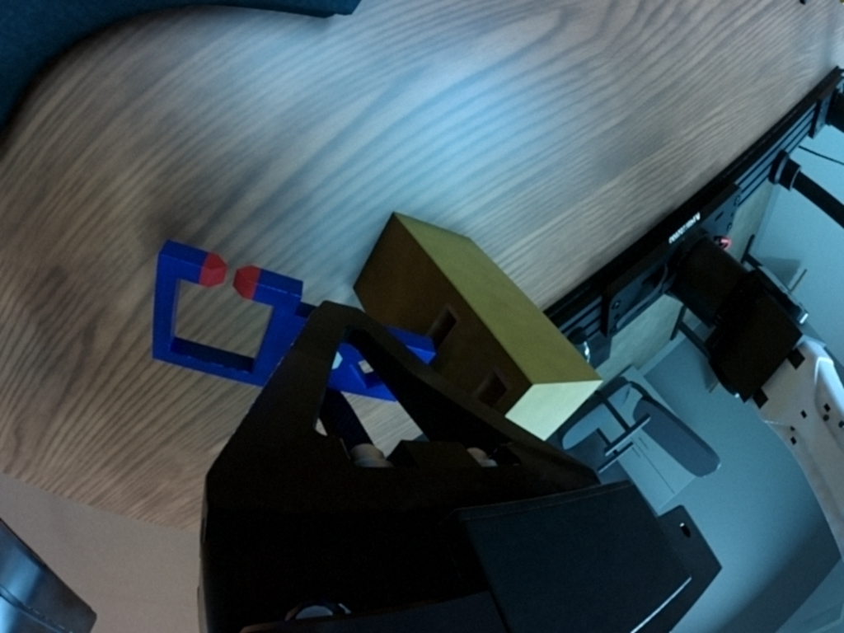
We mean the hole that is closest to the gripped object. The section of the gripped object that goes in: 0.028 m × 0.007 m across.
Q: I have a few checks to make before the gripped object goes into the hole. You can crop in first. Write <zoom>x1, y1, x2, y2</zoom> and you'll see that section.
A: <zoom>0, 143, 490, 633</zoom>
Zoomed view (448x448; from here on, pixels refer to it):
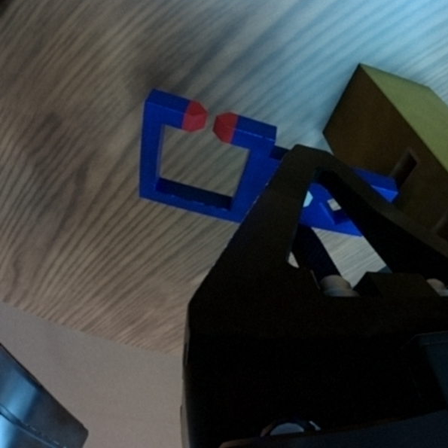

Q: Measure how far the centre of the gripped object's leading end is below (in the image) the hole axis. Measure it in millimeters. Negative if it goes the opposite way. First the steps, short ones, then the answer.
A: Leading end at (377, 209), hole at (392, 184)
Gap along the axis ≈ 7.1 mm
Pushed straight in, it lands at (391, 210)
Its miss has a component of 25.8 px down in the image
Scale that way ≈ 2.56 px/mm
Offset = 25.8 / 2.56 = 10.1 mm
=> 10.1

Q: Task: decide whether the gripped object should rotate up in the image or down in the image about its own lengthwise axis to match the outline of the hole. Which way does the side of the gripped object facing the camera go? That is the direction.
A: up

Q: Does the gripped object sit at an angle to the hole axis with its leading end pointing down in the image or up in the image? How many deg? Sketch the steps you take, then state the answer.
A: Leading end at (377, 209)
50 mm back along its center line: (246, 177)
If it were straight, that would be at (248, 204)
The difference has a component of 26.4 px up in the image
At about 3.18 px/mm, that's 26.4 / 3.18 = 8.3 mm
Its back end leans asin(8.3 / 50) = 10° that way, so its leading end points down in the image
=> 10 degrees down

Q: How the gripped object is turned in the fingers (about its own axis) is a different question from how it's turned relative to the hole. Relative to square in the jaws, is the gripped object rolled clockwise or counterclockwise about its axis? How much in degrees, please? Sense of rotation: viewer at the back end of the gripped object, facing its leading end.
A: 7 degrees clockwise

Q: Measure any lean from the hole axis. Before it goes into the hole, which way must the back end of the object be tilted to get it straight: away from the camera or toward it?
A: The back end must be tilted 11° toward the camera.

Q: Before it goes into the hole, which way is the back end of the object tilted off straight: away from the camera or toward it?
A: The back end is tilted 11° away from the camera.

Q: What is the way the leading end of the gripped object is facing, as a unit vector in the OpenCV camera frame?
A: [0.85, 0.26, 0.45]

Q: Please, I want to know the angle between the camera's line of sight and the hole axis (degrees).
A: 48

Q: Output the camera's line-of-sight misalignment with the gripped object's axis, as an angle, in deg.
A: 62
